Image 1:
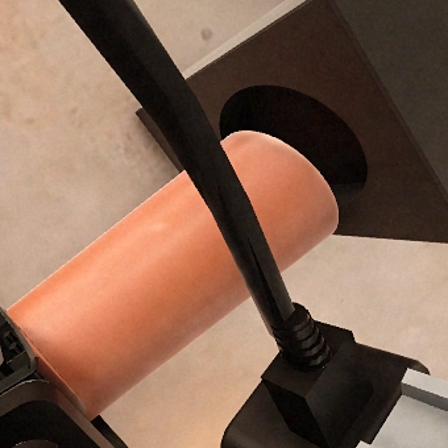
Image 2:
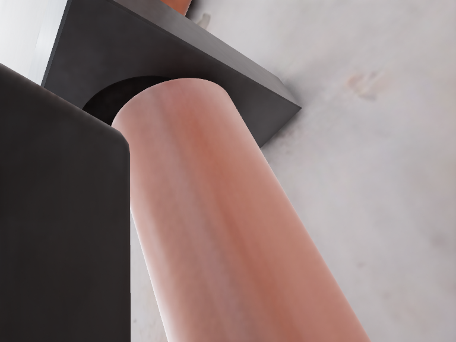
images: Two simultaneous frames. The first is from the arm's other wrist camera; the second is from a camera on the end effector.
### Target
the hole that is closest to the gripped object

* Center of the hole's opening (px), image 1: (282, 151)
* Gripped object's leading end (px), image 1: (273, 186)
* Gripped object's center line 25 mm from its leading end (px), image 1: (226, 222)
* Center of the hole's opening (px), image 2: (148, 130)
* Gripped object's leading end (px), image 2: (175, 127)
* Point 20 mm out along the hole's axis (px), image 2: (159, 162)
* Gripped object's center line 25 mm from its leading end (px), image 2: (194, 171)
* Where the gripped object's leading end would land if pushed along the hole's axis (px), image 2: (171, 116)
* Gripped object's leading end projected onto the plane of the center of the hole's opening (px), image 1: (285, 175)
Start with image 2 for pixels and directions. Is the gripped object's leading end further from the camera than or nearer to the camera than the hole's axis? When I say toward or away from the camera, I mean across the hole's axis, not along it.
Nearer
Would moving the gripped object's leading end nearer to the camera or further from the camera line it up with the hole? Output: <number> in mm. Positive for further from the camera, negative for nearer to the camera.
+4.2
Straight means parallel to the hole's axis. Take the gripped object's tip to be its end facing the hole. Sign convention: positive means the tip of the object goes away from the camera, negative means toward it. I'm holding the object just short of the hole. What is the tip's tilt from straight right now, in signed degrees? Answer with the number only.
-4.8
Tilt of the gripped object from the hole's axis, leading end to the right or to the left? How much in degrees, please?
Left, 1.3°
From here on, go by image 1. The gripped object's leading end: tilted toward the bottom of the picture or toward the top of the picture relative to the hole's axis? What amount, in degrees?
Down, 4.2°
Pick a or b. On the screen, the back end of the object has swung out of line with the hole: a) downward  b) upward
b
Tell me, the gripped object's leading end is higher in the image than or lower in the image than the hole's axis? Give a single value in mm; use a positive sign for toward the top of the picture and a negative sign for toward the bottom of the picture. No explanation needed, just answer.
-7.8
